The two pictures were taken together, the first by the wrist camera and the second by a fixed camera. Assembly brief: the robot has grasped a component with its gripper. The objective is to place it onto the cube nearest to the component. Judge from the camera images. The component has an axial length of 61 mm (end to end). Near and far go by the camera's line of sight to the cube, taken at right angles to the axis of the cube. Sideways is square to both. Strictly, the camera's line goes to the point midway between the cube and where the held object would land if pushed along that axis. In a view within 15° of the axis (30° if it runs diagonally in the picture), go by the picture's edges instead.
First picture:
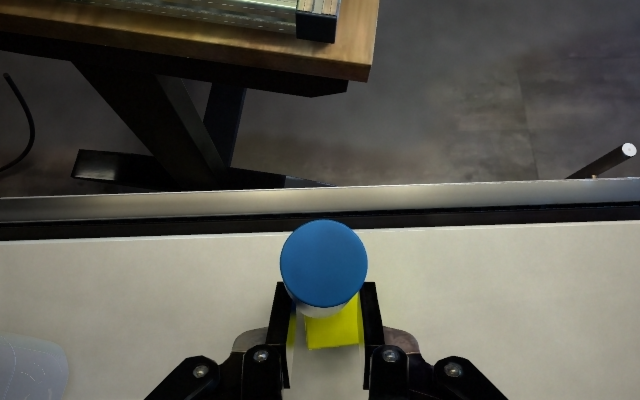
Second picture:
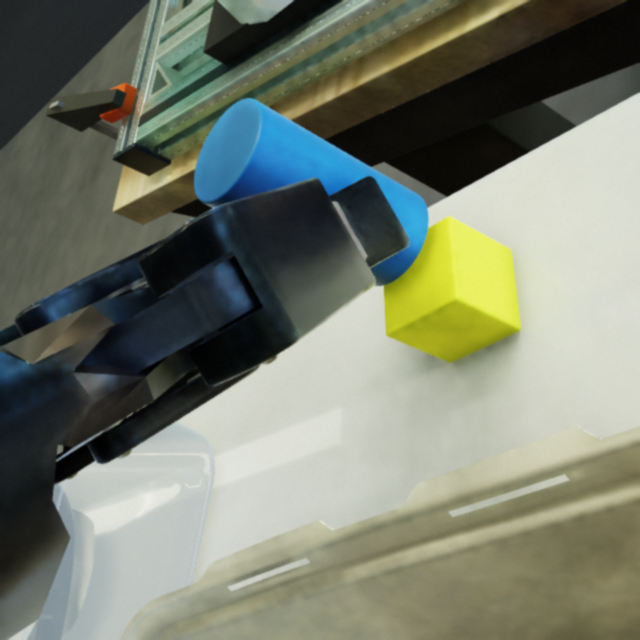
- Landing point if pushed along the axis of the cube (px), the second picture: x=399, y=243
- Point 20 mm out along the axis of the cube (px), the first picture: x=338, y=313

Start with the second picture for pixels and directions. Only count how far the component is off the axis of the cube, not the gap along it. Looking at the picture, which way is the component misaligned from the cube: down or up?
Up
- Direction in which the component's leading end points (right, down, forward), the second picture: [0.76, 0.34, 0.56]
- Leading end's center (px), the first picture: x=319, y=285
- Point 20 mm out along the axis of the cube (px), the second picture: x=365, y=250
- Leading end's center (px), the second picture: x=392, y=239
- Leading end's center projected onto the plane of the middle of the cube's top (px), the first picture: x=319, y=285
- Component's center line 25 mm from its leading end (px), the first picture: x=321, y=277
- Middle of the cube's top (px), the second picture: x=416, y=275
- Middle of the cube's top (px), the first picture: x=334, y=315

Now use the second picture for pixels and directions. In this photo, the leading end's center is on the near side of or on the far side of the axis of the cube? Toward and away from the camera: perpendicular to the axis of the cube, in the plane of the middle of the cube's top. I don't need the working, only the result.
Far side

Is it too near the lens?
No

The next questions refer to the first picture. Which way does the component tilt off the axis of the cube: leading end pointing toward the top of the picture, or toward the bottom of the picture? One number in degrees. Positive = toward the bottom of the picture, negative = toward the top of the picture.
1

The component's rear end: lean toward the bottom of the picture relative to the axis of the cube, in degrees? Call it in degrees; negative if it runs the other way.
-1
